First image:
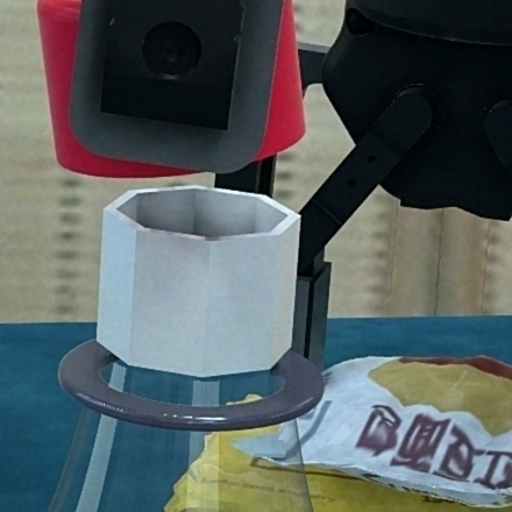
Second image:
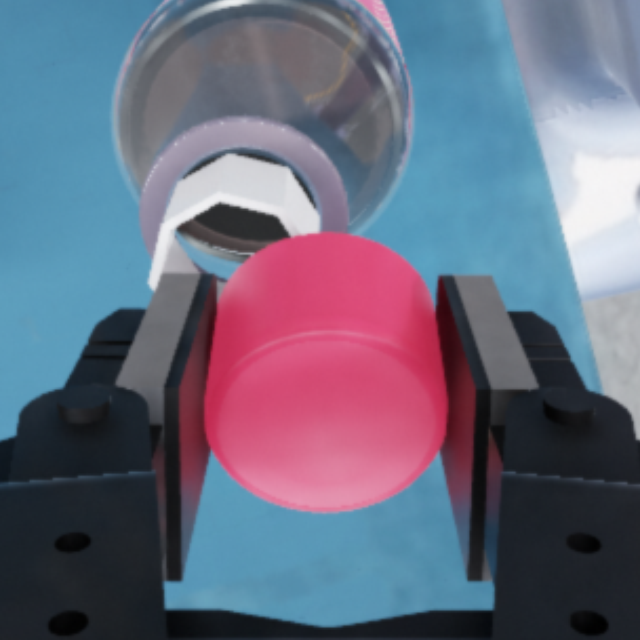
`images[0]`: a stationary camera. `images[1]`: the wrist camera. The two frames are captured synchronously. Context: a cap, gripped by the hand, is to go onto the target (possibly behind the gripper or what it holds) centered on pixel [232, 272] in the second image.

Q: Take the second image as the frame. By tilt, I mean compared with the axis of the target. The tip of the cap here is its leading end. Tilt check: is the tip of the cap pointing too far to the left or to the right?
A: left
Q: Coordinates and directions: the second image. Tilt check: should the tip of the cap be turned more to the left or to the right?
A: right
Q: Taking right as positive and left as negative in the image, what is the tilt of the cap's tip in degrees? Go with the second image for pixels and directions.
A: -1.8°
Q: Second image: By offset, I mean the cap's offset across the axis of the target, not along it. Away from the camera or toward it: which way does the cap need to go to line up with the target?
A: toward
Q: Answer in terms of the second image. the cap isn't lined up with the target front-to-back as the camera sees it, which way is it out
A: back, away from the camera
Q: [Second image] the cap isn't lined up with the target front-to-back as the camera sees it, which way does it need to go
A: forward, toward the camera
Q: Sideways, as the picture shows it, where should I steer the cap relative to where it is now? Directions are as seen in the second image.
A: Further left
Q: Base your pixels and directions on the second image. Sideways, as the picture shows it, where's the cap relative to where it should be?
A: Too far right
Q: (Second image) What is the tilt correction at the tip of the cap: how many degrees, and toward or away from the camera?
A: 9.8° away from the camera
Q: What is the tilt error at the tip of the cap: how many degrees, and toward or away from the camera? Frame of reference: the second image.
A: 9.8° toward the camera
